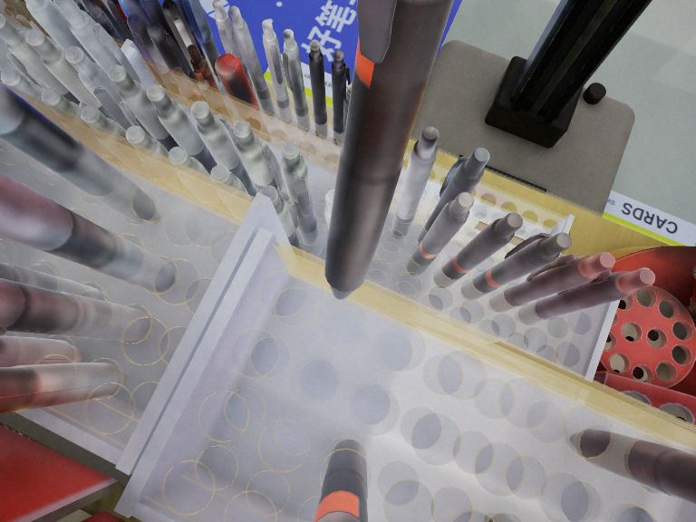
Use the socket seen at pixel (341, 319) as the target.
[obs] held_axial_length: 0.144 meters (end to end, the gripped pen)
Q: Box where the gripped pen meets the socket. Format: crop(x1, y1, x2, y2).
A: crop(230, 200, 410, 380)
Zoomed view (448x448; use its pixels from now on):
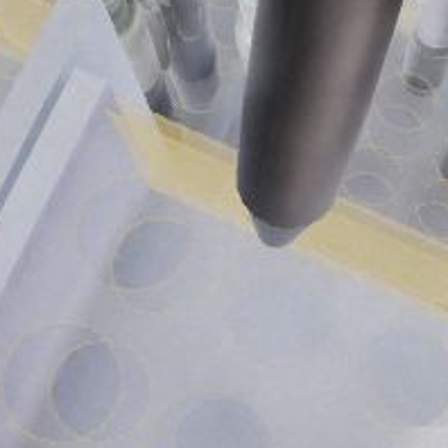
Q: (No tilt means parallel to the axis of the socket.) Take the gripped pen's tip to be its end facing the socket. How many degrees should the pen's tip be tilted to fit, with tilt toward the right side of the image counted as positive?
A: 5°
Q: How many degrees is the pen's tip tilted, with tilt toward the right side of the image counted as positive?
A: -5°
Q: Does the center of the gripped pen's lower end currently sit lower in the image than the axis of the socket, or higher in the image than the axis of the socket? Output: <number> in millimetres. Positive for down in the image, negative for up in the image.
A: -6.5
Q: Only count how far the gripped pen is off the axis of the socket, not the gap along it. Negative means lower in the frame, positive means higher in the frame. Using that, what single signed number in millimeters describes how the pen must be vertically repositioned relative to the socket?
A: -6.5 mm
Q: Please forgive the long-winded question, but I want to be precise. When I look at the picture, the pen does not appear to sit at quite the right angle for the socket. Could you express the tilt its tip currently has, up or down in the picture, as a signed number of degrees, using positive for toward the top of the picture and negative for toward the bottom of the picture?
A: -13°
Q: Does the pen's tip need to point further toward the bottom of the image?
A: No
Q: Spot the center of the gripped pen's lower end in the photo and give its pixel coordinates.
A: (275, 234)
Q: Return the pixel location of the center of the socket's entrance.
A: (278, 297)
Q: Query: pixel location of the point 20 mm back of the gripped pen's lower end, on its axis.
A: (294, 149)
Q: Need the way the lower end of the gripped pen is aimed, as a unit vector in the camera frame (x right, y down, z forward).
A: [-0.10, 0.45, 0.89]
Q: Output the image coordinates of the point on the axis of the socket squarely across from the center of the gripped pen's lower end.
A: (278, 295)
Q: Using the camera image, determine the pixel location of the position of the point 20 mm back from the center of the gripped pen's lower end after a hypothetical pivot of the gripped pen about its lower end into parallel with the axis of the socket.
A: (274, 196)
